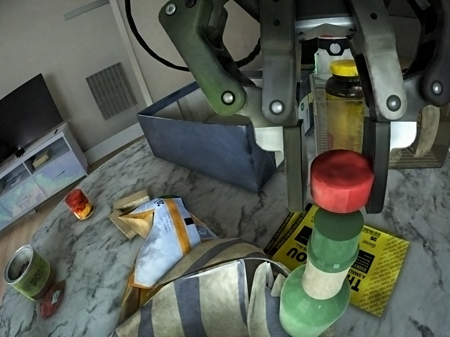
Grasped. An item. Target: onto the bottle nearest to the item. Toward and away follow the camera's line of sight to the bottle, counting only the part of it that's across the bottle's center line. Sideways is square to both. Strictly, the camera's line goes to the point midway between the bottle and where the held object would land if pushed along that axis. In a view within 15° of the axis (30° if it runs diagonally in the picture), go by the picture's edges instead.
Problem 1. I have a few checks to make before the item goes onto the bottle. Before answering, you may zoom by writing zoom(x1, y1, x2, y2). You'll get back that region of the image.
zoom(280, 140, 410, 270)
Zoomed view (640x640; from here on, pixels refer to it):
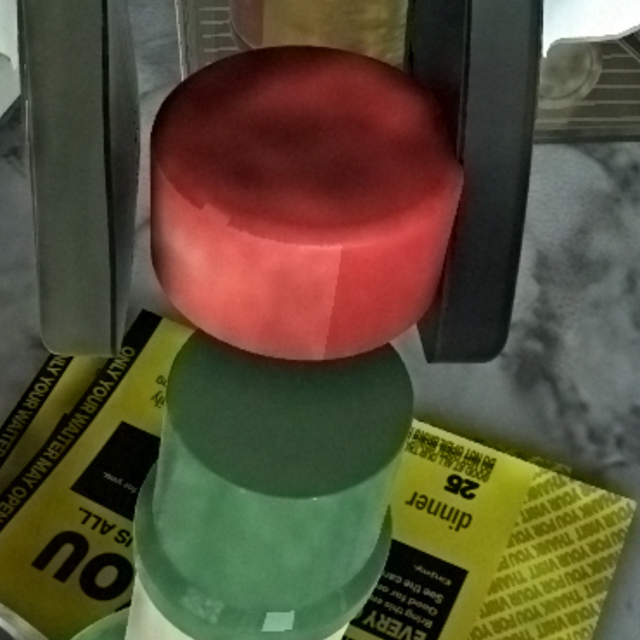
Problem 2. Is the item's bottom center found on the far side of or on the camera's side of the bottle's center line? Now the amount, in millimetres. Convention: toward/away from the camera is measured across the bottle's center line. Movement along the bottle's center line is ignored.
Far side, 13 mm
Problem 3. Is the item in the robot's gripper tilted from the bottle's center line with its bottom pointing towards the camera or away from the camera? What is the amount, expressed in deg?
0 degrees
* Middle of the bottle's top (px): (292, 390)
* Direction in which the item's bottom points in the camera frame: [0.24, 0.78, 0.57]
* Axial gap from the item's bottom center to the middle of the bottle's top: 3 mm
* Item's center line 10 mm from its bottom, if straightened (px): (307, 158)
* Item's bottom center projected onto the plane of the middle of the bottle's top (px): (294, 272)
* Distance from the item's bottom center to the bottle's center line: 13 mm
